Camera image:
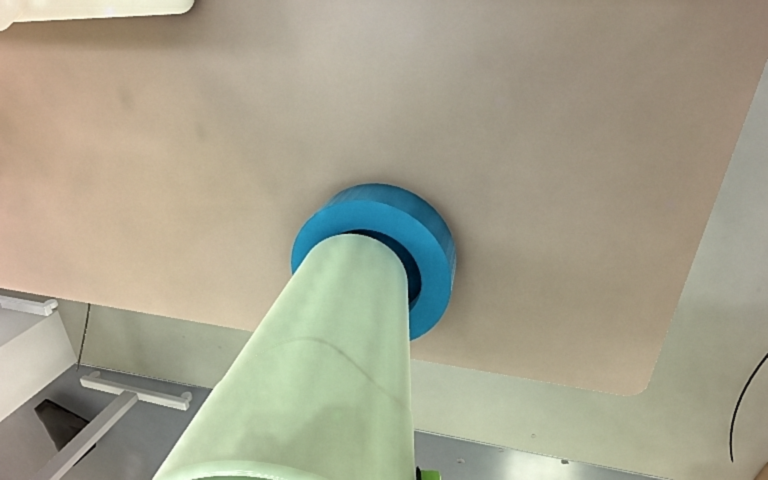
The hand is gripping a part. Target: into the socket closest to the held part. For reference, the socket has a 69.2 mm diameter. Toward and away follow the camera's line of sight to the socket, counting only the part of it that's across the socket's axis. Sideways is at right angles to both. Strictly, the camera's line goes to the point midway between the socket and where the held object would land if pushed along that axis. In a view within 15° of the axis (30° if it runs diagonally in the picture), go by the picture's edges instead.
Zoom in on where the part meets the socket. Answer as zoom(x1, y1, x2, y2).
zoom(130, 130, 480, 480)
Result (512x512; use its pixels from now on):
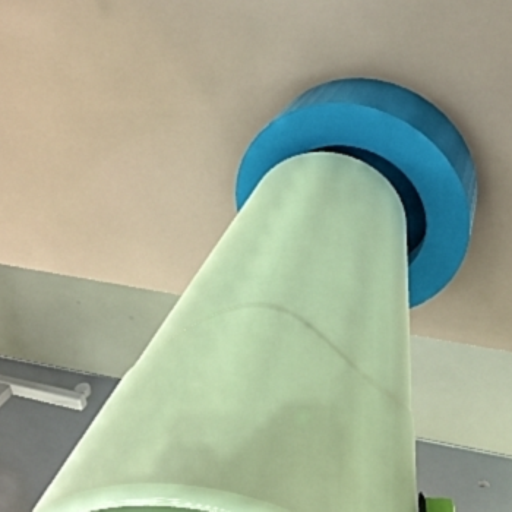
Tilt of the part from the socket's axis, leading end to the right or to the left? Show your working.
Leading end at (328, 219)
50 mm back along its center line: (307, 293)
If it were straight, that would be at (287, 288)
The difference has a component of 19.7 px to the right
At about 2.78 px/mm, that's 19.7 / 2.78 = 7.1 mm
Its rear end leans asin(7.1 / 50) = 8° that way, so its leading end points to the left
=> left
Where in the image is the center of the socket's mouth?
(348, 217)
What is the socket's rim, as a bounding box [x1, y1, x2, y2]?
[273, 145, 426, 283]
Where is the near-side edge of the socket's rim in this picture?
(382, 157)
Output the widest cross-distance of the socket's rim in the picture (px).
158 px
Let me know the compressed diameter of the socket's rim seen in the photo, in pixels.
131 px
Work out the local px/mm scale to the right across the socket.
2.3
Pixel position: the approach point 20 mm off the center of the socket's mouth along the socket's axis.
(334, 242)
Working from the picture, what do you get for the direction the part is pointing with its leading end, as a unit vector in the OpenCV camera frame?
[0.09, -0.46, 0.89]
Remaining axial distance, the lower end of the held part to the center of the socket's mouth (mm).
6.3 mm
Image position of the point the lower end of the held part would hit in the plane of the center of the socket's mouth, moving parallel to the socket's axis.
(332, 212)
